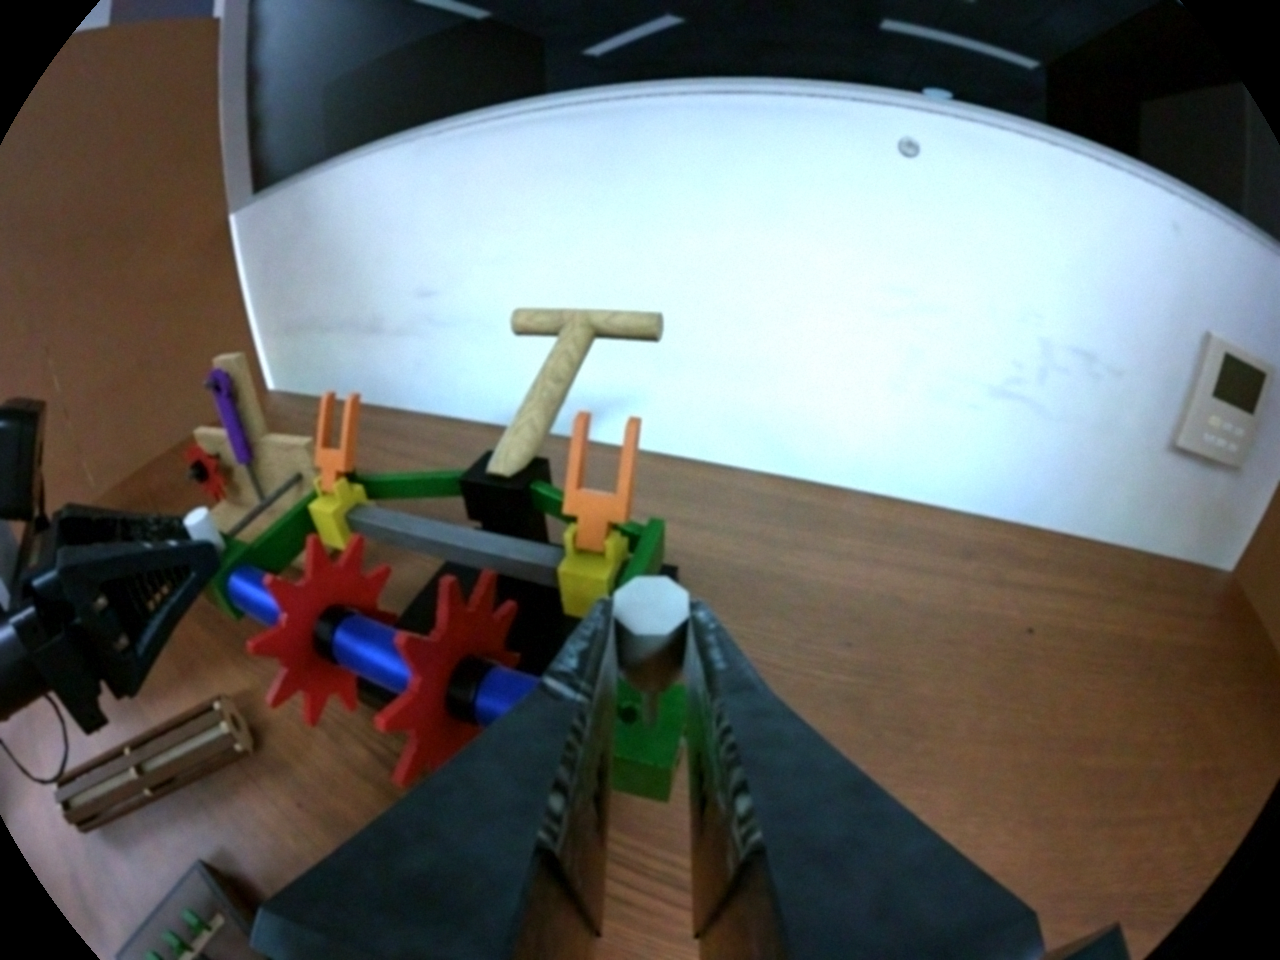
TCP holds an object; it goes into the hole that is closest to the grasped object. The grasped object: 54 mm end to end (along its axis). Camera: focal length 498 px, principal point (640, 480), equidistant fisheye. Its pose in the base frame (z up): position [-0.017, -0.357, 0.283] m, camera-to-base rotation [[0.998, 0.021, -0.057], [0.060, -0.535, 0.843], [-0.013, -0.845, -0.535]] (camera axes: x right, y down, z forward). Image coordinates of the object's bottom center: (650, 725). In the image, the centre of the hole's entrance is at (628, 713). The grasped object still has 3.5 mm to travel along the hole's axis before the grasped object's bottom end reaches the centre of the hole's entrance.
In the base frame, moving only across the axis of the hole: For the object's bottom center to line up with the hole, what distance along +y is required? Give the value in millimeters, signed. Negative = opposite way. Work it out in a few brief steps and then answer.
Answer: Move right ≈ -5.9 mm, along [1.00, 0.08, 0.00]
Move to the far side ≈ 6.3 mm, along [-0.08, 1.00, 0.00]
y: -5.9 × 0.08 + 6.3 × 1.0 = 5.8 mm
So: 5.8
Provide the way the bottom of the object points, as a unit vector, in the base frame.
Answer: [0.00, 0.08, -1.00]
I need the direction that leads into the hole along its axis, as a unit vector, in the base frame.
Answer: [0.00, 0.00, -1.00]
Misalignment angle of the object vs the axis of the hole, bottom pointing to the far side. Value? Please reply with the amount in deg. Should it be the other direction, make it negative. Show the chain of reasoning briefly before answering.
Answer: Bottom at (650, 725)
50 mm back along its center line: (651, 616)
If it were straight, that would be at (651, 600)
The difference has a component of 15.1 px to the near side
At about 3.74 px/mm, that's 15.1 / 3.74 = 4.0 mm
Its top leans asin(4.0 / 50) = 5° that way, so its bottom points to the far side
So: 5
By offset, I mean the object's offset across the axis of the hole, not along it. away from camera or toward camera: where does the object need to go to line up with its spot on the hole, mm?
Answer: away from camera, 6.3 mm
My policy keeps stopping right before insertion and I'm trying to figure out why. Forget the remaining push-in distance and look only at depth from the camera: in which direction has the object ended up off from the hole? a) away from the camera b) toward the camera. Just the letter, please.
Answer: b
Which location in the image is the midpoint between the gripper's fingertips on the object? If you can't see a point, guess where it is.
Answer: (651, 621)
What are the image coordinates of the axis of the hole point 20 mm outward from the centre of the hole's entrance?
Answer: (626, 673)
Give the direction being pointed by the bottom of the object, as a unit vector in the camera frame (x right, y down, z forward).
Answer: [0.01, 0.80, 0.60]
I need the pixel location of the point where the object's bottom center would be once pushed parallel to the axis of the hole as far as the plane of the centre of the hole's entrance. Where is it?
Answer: (650, 731)
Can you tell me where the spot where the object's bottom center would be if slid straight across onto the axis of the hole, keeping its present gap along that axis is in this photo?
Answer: (628, 707)
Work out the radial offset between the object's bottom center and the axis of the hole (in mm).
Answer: 8.6 mm
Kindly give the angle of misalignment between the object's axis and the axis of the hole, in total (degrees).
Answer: 5 deg
